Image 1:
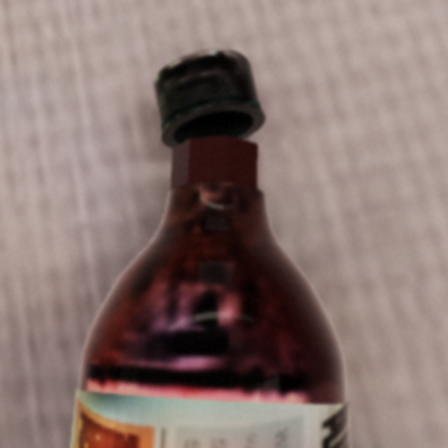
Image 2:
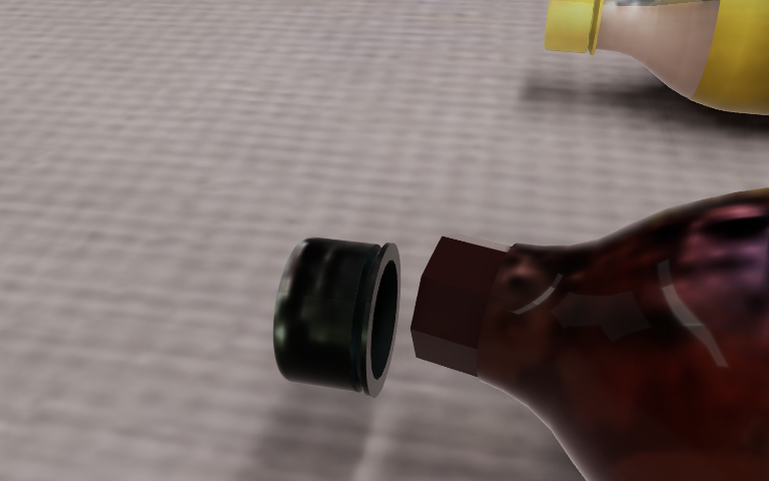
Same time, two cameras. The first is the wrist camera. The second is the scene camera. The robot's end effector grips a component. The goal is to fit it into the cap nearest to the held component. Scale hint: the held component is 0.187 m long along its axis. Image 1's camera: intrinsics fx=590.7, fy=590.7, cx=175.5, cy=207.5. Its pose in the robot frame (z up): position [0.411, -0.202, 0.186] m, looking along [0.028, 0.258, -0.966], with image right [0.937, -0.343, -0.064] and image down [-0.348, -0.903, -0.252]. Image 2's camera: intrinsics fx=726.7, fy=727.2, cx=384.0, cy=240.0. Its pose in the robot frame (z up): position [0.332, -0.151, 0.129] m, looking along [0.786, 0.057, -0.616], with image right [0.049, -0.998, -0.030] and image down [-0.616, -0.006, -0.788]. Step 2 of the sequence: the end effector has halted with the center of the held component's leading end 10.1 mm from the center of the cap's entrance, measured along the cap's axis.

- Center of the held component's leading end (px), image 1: x=218, y=152
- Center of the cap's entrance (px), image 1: x=213, y=129
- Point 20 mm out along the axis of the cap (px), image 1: x=227, y=196
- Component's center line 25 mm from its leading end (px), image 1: x=215, y=245
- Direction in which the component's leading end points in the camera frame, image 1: [0.05, -0.96, 0.27]
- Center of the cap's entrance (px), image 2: x=385, y=319
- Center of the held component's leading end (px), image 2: x=436, y=293
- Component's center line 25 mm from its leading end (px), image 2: x=574, y=331
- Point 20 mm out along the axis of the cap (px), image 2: x=489, y=332
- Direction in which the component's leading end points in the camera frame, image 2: [-0.90, -0.23, 0.37]
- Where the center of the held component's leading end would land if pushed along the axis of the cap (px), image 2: x=382, y=287
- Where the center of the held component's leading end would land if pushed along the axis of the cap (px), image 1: x=210, y=117
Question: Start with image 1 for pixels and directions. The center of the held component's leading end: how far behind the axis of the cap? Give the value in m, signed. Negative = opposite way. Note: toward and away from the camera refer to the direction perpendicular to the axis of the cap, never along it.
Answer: -0.0088
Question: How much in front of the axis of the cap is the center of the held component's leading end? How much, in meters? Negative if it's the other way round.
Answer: 0.0088
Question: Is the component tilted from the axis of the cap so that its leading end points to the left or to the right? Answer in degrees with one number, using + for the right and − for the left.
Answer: 13
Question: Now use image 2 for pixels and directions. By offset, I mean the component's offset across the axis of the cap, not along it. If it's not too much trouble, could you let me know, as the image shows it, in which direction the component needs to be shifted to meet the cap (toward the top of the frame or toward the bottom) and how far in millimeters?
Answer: Toward the bottom of the frame, 5.8 mm
